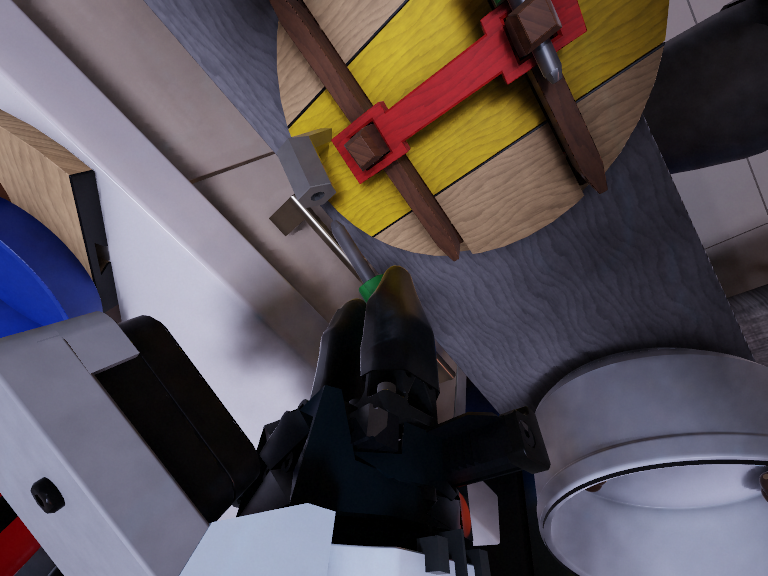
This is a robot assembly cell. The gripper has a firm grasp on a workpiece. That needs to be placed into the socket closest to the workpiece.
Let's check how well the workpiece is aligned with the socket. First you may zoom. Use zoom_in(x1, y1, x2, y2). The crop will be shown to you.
zoom_in(250, 170, 360, 280)
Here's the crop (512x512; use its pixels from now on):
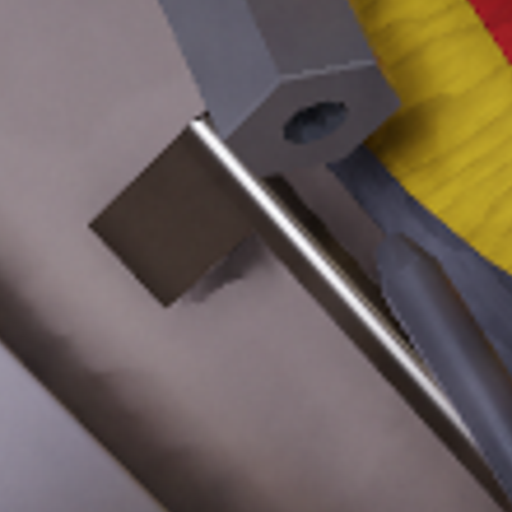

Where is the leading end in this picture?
[388, 243]

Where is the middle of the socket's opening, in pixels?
[315, 122]

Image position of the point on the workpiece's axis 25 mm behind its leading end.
[500, 422]

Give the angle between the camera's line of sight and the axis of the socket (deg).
62°

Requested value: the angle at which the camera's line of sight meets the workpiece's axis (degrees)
65°

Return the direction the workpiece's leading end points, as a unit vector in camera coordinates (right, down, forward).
[-0.53, -0.83, 0.18]

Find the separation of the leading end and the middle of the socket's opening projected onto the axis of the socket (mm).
17 mm

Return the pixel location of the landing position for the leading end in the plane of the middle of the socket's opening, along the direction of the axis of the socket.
[330, 116]

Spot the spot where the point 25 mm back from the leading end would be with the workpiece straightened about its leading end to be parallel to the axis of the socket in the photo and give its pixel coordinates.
[478, 436]

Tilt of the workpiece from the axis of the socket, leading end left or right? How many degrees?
Left, 7°

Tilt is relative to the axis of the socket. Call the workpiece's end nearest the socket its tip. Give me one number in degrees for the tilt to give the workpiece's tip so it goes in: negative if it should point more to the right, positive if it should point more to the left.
-7°

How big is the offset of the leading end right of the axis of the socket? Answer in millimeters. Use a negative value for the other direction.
2

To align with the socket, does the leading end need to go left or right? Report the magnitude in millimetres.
Left, 2 mm

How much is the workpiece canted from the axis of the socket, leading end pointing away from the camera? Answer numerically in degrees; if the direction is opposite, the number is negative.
2

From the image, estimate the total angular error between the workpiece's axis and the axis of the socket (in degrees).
7°
